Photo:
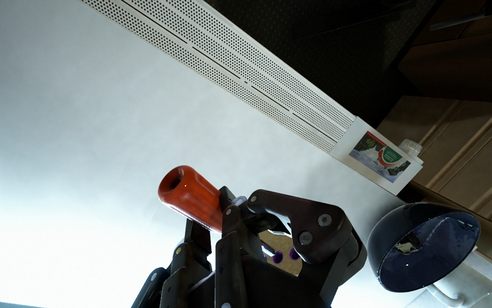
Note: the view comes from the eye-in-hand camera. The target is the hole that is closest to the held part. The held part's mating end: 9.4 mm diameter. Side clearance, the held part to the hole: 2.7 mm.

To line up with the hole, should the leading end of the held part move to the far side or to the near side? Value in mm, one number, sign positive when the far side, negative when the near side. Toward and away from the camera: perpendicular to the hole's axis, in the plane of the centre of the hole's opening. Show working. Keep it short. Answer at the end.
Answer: Leading end at (274, 254), hole at (277, 257)
Gap along the axis ≈ 6.5 mm
Pushed straight in, it lands at (277, 256)
Its miss has a component of 0.5 px to the far side
Scale that way ≈ 0.62 px/mm
Offset = 0.5 / 0.62 = 0.8 mm
Final answer: -0.8
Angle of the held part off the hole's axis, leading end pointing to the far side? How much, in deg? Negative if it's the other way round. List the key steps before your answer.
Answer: If it were straight, the held part would be seen about 42° from end-on
It's seen about 25° from end-on
Its back end leans 42 - 25 = 17° to the near side, so its leading end points to the far side
Final answer: 17
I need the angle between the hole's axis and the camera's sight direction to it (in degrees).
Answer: 41
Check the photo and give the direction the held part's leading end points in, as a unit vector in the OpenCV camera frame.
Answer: [0.47, 0.61, 0.63]
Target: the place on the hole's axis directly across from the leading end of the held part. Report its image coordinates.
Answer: (275, 255)
